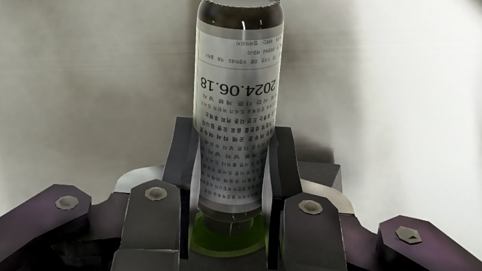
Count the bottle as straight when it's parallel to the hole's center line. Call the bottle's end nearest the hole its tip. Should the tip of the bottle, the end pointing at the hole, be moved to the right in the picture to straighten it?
Yes

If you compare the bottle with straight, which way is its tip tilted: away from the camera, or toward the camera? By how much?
Away from the camera, 7 degrees

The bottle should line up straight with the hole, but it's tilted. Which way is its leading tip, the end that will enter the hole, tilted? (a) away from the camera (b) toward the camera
a

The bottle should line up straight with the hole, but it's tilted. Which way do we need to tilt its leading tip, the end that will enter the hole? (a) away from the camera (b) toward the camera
b

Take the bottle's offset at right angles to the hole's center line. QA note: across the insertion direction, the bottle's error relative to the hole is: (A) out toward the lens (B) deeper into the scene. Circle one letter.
A
